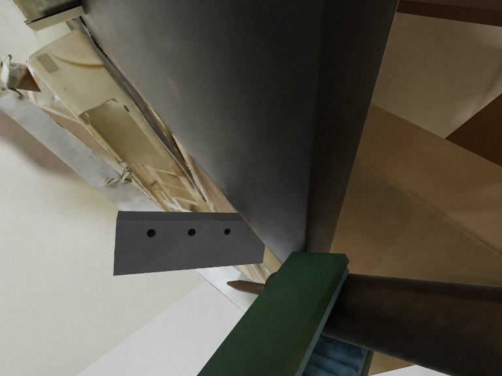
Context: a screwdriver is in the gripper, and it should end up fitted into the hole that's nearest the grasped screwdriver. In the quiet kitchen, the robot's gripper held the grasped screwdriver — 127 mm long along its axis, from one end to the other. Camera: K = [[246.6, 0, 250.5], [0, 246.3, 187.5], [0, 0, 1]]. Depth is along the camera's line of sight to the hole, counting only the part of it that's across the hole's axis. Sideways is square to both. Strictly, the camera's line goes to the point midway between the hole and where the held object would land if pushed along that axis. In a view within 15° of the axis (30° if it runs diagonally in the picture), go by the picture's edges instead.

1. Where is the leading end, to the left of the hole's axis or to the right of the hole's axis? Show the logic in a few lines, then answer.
Leading end at (228, 283), hole at (191, 232)
Gap along the axis ≈ 93.5 mm
Pushed straight in, it lands at (193, 228)
Its miss has a component of 4.0 px to the right
Scale that way ≈ 1.14 px/mm
Offset = 4.0 / 1.14 = 3.5 mm
Answer: right
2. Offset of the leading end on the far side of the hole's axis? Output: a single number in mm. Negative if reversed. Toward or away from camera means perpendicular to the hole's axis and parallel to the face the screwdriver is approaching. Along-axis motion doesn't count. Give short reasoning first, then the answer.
Leading end at (228, 283), hole at (191, 232)
Gap along the axis ≈ 93.5 mm
Pushed straight in, it lands at (193, 228)
Its miss has a component of 2.4 px nearer to the camera
Scale that way ≈ 1.0 px/mm
Offset = 2.4 / 1.0 = 2.4 mm
Answer: -2.4
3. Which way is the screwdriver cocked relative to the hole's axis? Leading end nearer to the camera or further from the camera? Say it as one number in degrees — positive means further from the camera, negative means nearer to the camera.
12
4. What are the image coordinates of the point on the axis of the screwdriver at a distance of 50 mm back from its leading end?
(295, 295)
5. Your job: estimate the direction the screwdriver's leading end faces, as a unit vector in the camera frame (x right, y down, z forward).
[-0.64, 0.18, 0.75]
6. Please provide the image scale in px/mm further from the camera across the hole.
1.0
